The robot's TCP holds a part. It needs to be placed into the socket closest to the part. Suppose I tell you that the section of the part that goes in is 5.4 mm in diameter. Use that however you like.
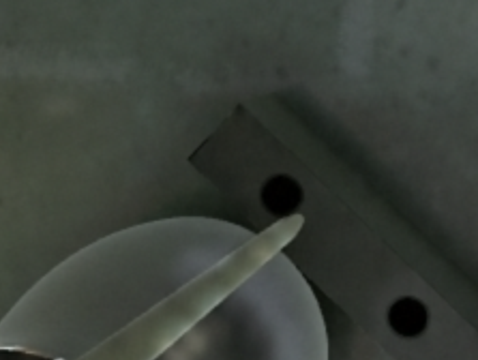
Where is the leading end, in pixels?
[299, 218]
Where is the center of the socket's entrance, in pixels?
[281, 195]
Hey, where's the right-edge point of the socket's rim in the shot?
[300, 196]
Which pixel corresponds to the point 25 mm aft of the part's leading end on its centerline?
[279, 234]
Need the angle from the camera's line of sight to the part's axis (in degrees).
13.1°
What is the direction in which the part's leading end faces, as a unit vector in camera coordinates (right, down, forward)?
[0.30, -0.09, 0.95]
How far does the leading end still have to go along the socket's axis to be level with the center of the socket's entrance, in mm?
Hard to tell from nearly end-on: about 0 to 25 mm. A look from the side would settle it.
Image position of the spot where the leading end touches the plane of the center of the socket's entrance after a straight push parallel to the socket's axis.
[305, 213]
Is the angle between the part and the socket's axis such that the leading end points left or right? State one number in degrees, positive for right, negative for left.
1.7
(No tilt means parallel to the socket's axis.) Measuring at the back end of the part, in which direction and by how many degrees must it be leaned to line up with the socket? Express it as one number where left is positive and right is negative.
-1.7°
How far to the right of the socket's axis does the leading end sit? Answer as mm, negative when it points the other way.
6.1
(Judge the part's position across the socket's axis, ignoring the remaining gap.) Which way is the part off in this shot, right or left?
It's off to the right.
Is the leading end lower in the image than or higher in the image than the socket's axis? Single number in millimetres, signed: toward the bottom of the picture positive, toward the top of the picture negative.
4.3
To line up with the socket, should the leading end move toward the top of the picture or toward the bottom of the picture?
up
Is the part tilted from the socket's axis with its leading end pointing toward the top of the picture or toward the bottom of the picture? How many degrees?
down, 0.7°
